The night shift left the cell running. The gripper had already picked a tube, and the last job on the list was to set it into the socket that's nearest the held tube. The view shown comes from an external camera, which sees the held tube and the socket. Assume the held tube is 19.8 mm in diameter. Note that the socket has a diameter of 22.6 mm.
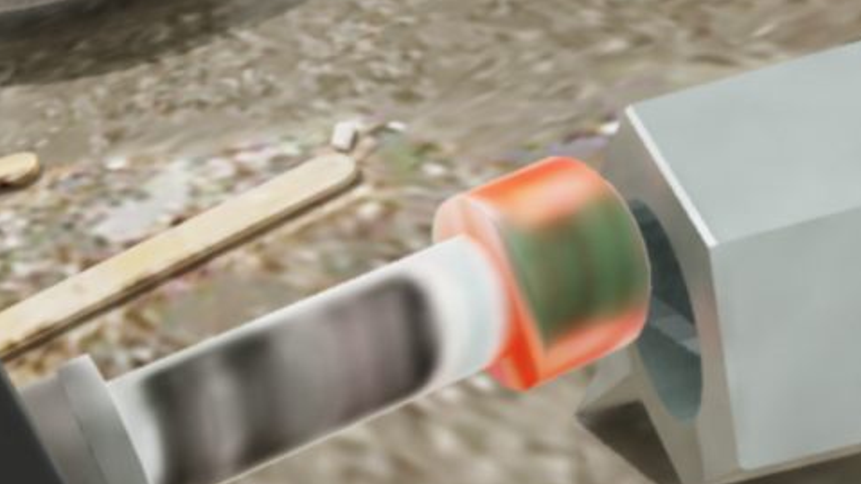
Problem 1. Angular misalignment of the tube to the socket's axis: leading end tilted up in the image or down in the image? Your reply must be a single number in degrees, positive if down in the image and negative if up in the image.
-8
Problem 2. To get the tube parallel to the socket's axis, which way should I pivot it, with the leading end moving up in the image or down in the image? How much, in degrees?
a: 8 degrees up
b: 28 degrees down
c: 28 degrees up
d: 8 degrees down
d
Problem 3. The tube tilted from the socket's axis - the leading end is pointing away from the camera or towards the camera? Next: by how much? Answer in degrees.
17 degrees away
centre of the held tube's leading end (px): [594, 248]
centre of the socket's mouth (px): [656, 312]
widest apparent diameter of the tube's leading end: 202 px
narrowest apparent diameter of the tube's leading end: 106 px
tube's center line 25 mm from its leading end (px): [372, 344]
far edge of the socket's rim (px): [628, 315]
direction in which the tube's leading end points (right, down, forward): [0.90, -0.39, 0.19]
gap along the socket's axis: 4 mm
